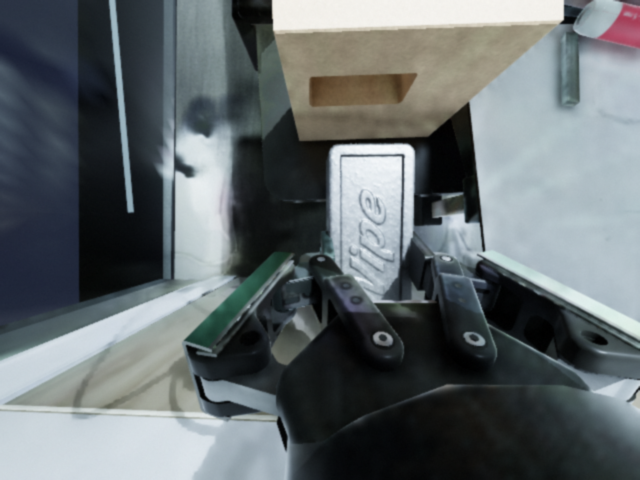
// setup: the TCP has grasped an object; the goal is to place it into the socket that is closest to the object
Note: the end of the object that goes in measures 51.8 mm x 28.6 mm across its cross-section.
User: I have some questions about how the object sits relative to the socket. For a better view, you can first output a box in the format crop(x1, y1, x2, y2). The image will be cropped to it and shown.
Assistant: crop(210, 0, 550, 340)
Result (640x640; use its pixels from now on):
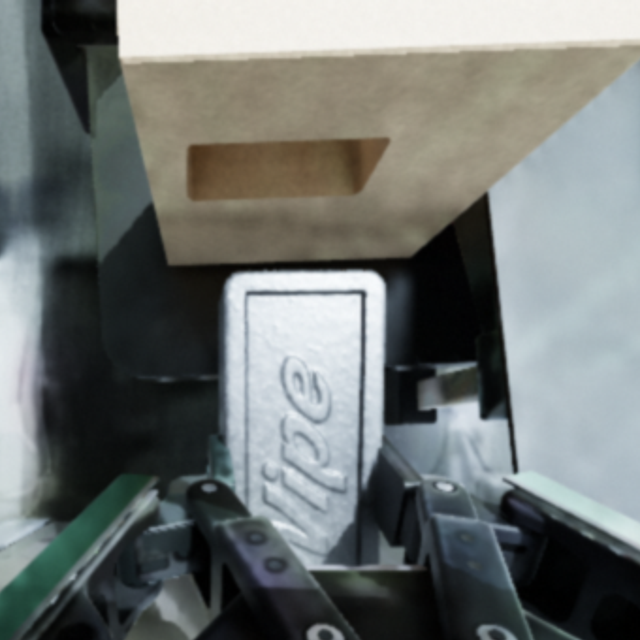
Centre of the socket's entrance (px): (280, 172)
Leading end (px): (296, 278)
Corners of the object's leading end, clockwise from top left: (230, 266), (379, 265), (352, 288), (226, 289)
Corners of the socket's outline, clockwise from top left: (183, 144), (395, 137), (358, 195), (187, 201)
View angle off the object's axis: 75°
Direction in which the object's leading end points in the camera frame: [-0.01, -1.00, -0.07]
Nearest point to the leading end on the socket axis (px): (282, 248)
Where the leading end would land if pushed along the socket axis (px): (294, 215)
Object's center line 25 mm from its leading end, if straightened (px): (298, 353)

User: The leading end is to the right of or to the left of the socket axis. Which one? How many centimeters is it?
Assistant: 0.39 cm right

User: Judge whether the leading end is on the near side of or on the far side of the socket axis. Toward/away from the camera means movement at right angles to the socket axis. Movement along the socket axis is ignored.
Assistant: Far side

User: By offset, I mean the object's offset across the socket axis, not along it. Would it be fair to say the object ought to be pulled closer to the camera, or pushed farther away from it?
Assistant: pulled

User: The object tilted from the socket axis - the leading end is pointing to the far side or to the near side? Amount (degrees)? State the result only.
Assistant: 2° to the near side

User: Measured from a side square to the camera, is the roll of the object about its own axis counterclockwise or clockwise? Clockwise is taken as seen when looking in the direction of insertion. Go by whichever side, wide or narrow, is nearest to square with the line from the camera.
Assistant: Clockwise

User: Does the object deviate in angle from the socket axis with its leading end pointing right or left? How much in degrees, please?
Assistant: 2° right

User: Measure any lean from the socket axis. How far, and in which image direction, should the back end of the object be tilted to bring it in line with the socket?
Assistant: 2° to the right
